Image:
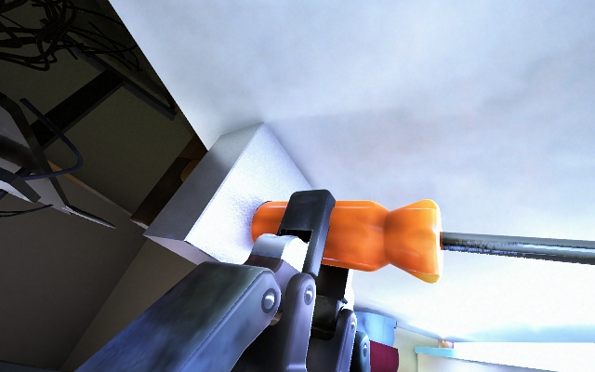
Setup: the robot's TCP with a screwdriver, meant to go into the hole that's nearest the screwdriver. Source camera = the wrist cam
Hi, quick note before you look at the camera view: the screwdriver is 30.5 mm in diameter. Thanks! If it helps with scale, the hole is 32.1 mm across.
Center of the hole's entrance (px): (270, 226)
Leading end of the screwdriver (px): (266, 227)
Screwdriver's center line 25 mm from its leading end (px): (301, 229)
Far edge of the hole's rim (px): (286, 227)
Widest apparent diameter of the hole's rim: 52 px
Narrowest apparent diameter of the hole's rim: 35 px
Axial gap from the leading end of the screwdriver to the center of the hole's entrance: 3 mm
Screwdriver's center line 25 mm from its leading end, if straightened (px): (301, 229)
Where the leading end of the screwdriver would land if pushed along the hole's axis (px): (263, 226)
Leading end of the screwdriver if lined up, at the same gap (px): (273, 226)
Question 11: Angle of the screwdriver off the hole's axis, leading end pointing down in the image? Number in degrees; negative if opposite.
-1
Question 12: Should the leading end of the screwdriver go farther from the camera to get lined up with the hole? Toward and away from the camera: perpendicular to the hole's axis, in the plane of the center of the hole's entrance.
Yes
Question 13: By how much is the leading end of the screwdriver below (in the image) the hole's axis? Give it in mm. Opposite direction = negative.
1
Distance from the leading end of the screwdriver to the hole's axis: 6 mm
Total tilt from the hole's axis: 1 degree
